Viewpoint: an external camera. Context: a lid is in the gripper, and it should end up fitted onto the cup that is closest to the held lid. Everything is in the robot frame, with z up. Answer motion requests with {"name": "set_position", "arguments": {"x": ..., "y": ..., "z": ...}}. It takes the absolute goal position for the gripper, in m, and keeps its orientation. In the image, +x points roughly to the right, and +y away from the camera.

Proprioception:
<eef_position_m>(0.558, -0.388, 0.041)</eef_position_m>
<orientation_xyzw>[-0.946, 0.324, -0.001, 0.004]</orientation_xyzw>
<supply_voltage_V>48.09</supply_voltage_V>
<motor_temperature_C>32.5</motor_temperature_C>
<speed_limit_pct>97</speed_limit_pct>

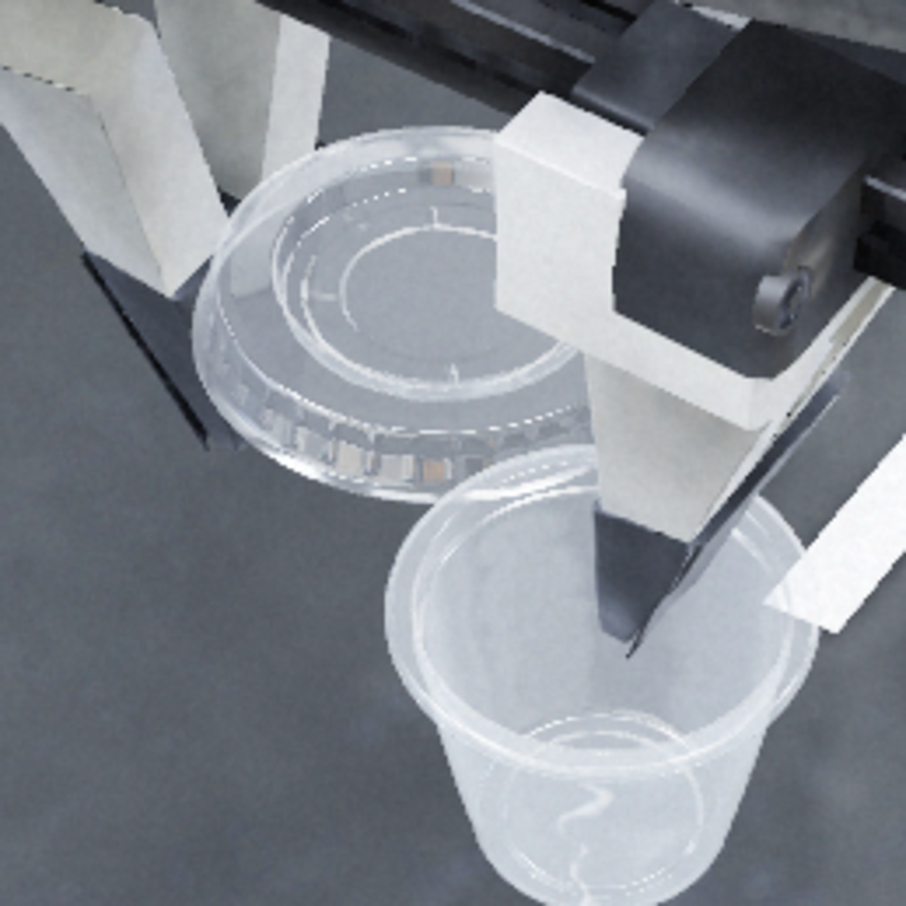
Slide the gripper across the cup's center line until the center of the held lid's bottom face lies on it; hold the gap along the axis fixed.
{"name": "set_position", "arguments": {"x": 0.573, "y": -0.396, "z": 0.041}}
